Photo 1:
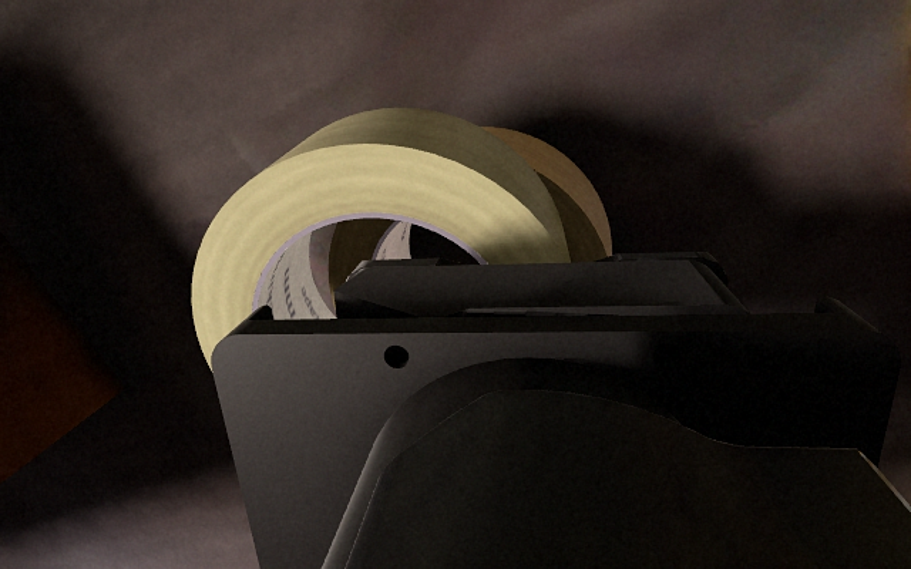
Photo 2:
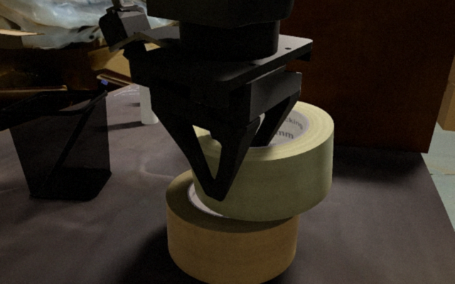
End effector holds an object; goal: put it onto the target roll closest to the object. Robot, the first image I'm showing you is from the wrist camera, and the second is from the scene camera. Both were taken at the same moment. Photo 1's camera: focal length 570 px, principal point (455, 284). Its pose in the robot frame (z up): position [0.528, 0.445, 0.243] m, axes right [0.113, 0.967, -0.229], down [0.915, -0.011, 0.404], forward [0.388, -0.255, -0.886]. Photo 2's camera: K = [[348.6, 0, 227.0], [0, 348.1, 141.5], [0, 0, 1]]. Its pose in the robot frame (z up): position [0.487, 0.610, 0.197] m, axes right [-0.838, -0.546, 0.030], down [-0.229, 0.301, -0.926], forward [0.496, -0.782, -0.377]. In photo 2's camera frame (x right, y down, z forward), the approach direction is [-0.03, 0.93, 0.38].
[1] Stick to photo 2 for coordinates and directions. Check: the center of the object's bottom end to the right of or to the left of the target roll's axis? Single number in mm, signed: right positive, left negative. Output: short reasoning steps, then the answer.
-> Leading end at (261, 176), target roll at (233, 191)
Gap along the axis ≈ 12.8 mm
Pushed straight on, it lands at (260, 190)
Its miss has a component of 26.7 px right
Scale that way ≈ 1.19 px/mm
Offset = 26.7 / 1.19 = 22.4 mm
Answer: 22.4

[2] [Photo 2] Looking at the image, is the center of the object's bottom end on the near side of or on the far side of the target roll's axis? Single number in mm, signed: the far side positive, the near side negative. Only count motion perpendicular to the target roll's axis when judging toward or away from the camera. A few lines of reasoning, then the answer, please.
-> Photo 2: leading end at (261, 176), target roll at (233, 191)
Photo 1: leading end at (409, 267), target roll at (463, 295)
Let g be the gap along the axis, d the offset away from photo 2's camera, and s the offset to the right in photo 2
s ≈ 22.4 mm
In photo 2 it looks 13.1 mm out along the axis: 0.86 g + 0.5 d - 0.02 s = 13.1
In photo 1 it looks -21.8 mm across the axis (right is positive): -0.51 d - 0.86 s = -21.8
Solving: g = 12.9 mm, d = 5.0 mm
Answer: 5.0

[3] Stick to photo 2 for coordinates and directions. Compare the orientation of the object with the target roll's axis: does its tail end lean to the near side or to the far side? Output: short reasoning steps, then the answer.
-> If it were straight, the object would be seen about 62° from end-on
It's seen about 57° from end-on
Its tail end leans 62 - 57 = 5° to the near side, so its leading end points to the far side
Answer: Near side

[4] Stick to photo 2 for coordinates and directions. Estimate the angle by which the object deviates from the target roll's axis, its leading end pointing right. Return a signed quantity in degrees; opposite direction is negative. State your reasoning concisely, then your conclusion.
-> Leading end at (261, 176)
30 mm back along its center line: (259, 145)
If it were straight, that would be at (263, 143)
The difference has a component of 4.7 px left
At about 1.26 px/mm, that's 4.7 / 1.26 = 3.7 mm
Its tail end leans asin(3.7 / 30) = 7° that way, so its leading end points right
Answer: 7
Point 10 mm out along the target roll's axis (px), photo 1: (457, 307)
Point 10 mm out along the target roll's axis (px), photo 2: (234, 180)
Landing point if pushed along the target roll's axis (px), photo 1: (419, 254)

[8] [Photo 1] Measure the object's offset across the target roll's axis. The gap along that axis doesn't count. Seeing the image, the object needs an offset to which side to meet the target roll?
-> The right

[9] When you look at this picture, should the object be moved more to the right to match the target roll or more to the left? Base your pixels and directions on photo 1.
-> right

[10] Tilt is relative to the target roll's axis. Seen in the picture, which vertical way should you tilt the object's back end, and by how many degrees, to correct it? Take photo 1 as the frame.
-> Up, 3°

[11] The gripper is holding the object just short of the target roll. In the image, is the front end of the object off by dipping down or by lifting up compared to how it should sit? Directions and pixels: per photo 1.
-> up
